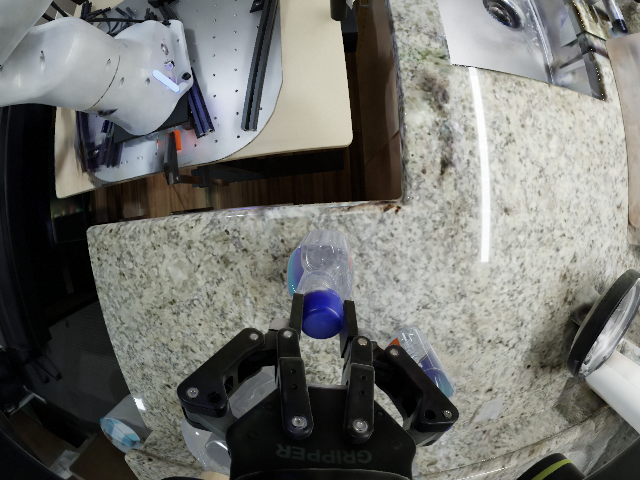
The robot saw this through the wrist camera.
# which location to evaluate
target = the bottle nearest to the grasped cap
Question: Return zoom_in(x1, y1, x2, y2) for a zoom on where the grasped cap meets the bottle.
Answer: zoom_in(260, 260, 360, 360)
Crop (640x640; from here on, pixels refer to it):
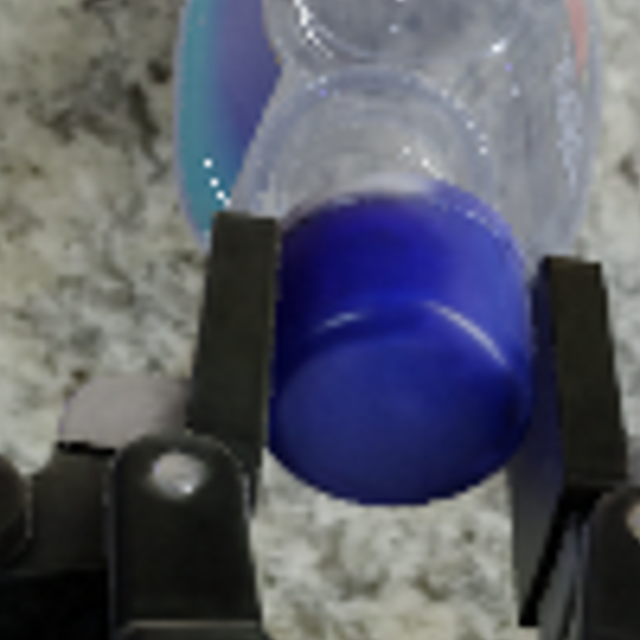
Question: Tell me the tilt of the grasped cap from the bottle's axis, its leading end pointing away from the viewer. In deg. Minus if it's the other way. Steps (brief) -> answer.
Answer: If it were straight, the grasped cap would be seen about 22° from end-on
It's seen about 38° from end-on
Its tail end leans 38 - 22 = 16° away from the viewer, so its leading end points toward the viewer
So: -16
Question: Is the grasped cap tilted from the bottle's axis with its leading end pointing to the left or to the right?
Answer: Left
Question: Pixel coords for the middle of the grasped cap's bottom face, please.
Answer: [392, 283]
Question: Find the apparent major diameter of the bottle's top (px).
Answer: 210 px
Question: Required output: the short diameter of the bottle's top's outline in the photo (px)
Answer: 194 px
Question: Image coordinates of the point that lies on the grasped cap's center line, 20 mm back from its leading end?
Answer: [392, 399]
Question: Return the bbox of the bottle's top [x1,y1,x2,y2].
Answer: [257, 138, 466, 334]
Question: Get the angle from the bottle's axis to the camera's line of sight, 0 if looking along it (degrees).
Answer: 21 deg
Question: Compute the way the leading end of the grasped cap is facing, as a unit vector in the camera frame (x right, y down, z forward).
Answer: [0.00, -0.42, 0.91]
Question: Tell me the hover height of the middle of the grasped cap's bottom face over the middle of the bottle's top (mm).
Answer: 12.7 mm
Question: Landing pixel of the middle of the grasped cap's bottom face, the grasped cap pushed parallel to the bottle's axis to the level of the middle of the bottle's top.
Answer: [398, 243]
